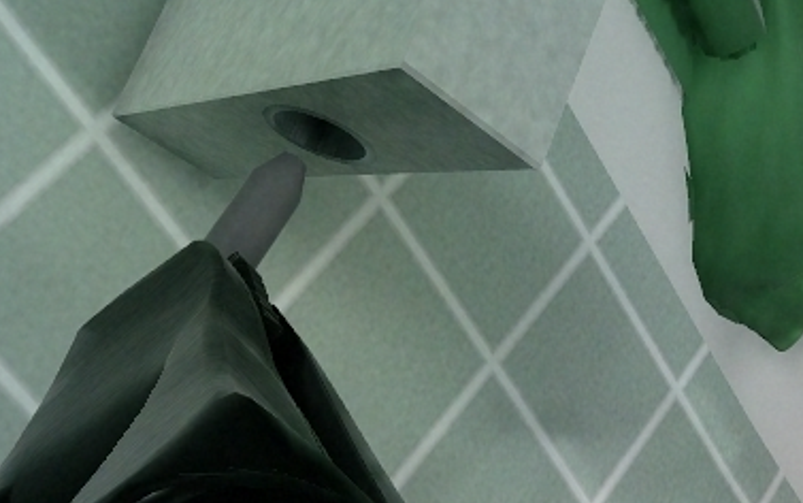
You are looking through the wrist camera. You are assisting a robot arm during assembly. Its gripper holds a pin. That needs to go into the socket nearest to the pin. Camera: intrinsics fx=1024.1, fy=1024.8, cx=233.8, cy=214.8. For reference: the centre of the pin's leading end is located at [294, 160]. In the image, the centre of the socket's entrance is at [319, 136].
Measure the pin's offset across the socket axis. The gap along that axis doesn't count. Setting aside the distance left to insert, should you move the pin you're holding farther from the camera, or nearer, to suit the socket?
Nearer
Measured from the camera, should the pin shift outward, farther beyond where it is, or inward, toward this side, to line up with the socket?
Inward
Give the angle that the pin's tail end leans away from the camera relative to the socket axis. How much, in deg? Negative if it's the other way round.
-10.7
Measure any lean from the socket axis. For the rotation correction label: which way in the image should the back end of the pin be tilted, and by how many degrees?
Right, 9.4°
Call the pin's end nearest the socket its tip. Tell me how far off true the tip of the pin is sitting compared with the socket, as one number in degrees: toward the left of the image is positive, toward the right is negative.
-9.4°
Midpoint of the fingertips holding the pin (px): [192, 317]
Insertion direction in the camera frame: [0.40, -0.89, 0.22]
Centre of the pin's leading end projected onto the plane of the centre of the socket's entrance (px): [305, 134]
